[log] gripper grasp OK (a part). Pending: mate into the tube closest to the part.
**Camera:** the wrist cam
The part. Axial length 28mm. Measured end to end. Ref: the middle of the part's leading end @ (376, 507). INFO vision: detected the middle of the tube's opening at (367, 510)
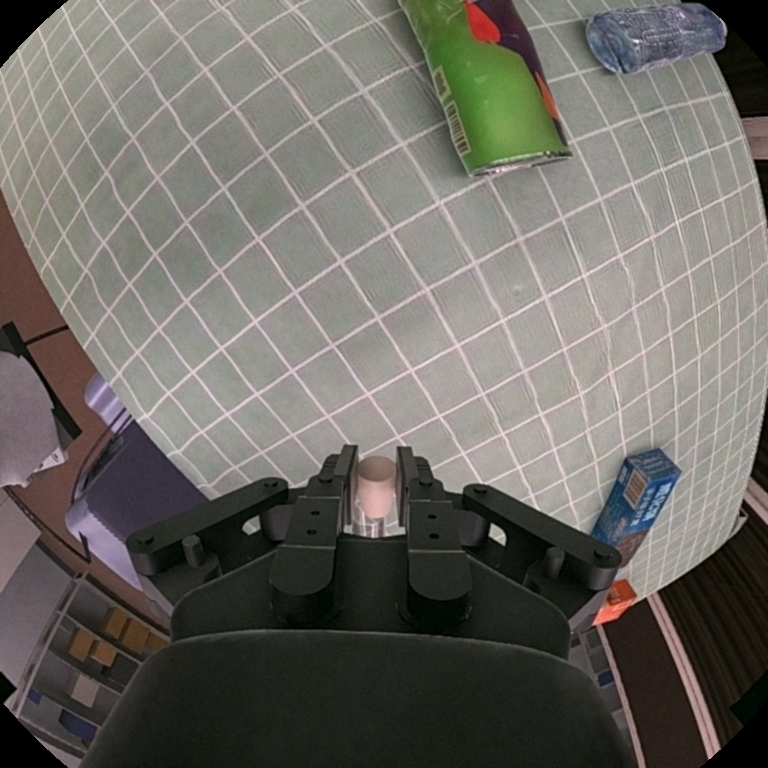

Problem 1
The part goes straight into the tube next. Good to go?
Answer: Not yet. Shift the part 4.3 mm left and 1.8 mm away from the camera. Then push it straight in.
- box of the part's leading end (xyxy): [361, 496, 391, 518]
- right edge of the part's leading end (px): (391, 507)
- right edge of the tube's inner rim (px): (384, 510)
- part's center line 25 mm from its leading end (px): (376, 472)
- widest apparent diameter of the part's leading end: 30 px
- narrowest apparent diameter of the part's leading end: 22 px
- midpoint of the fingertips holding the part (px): (376, 470)
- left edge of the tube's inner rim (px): (351, 510)
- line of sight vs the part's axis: 42 degrees
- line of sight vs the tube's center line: 41 degrees
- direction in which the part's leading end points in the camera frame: [-0.03, 0.88, 0.47]
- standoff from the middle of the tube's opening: 4.5 mm
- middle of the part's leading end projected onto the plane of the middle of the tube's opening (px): (376, 513)
